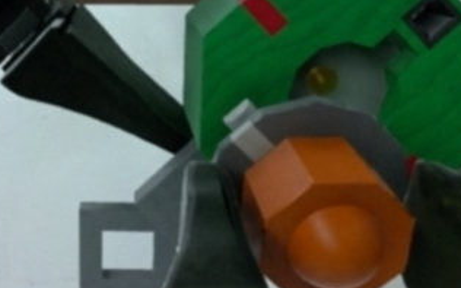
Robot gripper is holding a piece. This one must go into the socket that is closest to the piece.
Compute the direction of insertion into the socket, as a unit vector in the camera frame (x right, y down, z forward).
[0.02, -0.20, 0.98]
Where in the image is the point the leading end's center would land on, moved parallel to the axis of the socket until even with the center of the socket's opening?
(276, 145)
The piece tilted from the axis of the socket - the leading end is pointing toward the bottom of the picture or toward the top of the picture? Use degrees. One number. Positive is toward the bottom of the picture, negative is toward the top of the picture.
-9
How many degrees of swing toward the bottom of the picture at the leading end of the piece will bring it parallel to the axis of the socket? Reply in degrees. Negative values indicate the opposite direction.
+9
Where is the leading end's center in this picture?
(284, 156)
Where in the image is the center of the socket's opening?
(344, 96)
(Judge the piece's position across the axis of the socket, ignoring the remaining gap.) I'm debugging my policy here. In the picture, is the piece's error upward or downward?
Downward
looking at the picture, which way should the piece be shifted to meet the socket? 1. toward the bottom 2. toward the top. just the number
2
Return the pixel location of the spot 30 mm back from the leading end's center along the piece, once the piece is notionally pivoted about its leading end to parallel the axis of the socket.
(331, 217)
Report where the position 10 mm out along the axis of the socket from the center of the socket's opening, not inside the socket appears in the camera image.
(361, 108)
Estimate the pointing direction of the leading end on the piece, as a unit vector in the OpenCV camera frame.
[0.00, -0.34, 0.94]
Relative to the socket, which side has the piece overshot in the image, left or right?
Left
